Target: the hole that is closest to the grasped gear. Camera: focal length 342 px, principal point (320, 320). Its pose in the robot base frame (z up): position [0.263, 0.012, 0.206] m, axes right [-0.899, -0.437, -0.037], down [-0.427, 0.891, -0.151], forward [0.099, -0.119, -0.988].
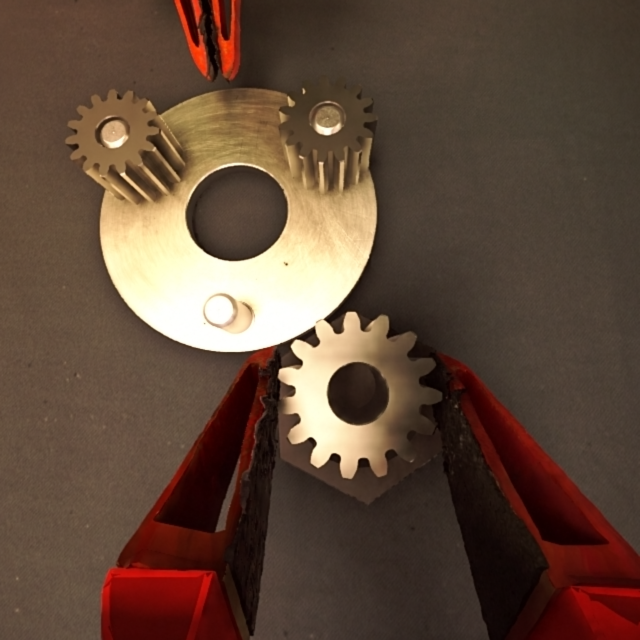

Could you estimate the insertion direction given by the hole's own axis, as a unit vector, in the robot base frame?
[0.00, 0.00, -1.00]

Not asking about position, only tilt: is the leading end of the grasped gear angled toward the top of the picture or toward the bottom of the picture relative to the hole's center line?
up

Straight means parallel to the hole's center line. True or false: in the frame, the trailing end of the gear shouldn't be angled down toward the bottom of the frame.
True

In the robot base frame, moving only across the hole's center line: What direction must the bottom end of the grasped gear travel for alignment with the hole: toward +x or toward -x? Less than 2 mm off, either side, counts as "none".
-x

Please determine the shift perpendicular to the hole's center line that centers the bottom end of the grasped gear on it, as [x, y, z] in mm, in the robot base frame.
[-5.8, 4.9, 0.0]

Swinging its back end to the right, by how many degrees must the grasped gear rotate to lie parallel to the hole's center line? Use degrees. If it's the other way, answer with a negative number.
0

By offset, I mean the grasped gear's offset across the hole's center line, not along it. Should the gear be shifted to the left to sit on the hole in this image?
No

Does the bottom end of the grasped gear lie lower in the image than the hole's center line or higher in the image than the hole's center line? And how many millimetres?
higher, 6.9 mm

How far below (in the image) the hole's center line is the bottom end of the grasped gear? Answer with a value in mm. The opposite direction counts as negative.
-6.9

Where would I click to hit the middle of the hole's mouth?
(358, 403)

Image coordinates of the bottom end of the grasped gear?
(352, 384)

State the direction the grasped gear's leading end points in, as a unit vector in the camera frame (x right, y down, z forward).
[0.04, 0.10, 0.99]

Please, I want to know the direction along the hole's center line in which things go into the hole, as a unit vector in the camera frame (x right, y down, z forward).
[0.04, 0.15, 0.99]

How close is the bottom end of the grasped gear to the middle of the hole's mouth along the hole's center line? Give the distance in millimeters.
Hard to tell when looking along the axis: roughly 2 to 16 mm. A look from the side would help.

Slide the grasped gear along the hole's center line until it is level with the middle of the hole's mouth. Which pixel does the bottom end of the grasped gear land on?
(350, 383)
